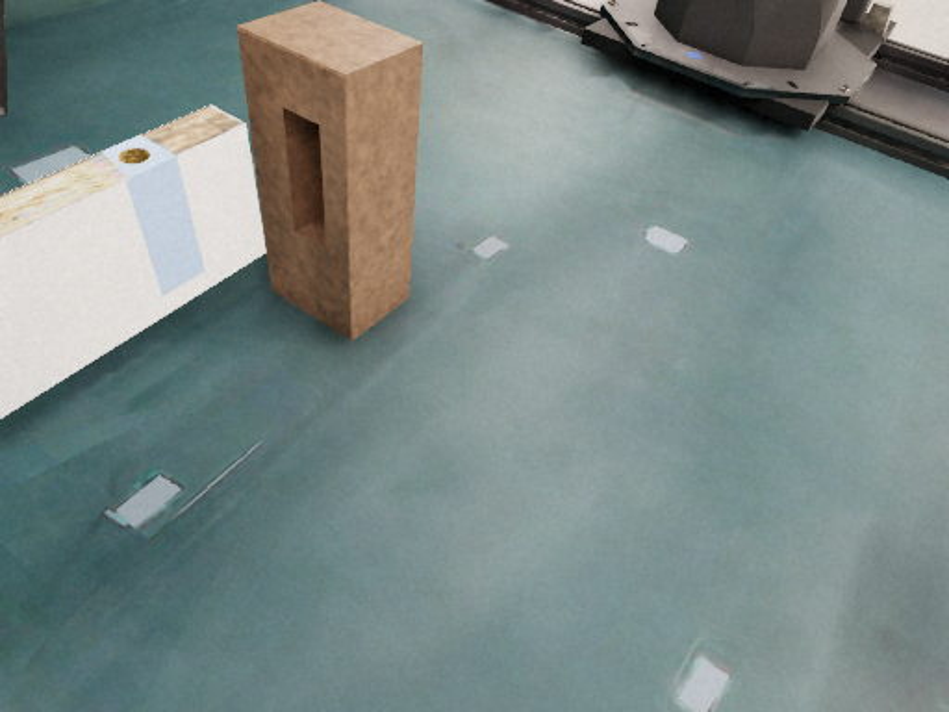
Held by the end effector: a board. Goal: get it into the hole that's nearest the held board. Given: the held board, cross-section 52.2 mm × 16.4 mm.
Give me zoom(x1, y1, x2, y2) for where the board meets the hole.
zoom(0, 0, 560, 560)
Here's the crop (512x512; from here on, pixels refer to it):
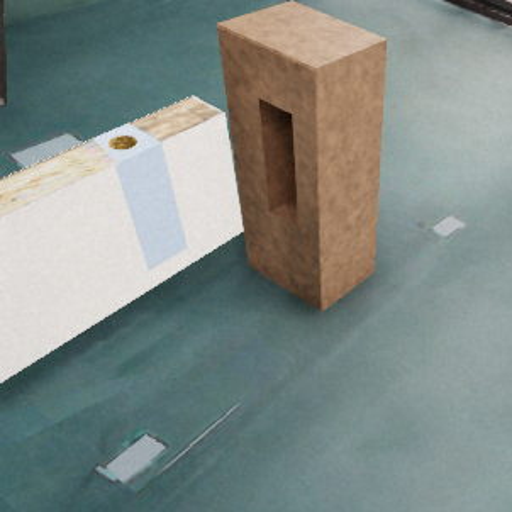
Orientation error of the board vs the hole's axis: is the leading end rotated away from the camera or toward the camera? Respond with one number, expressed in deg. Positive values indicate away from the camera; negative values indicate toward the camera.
-1.4
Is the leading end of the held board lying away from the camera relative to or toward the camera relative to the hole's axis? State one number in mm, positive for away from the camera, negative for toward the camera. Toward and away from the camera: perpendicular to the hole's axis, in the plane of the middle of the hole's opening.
-1.4
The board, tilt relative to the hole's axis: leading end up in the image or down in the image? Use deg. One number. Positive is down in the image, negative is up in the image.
-1.7
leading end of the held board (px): (219, 167)
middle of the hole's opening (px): (279, 167)
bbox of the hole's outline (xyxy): [258, 97, 298, 228]
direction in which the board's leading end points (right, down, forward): [0.58, -0.56, 0.59]
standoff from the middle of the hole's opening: 25.2 mm
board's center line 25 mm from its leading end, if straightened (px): (164, 195)
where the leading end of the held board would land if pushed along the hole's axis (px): (269, 144)
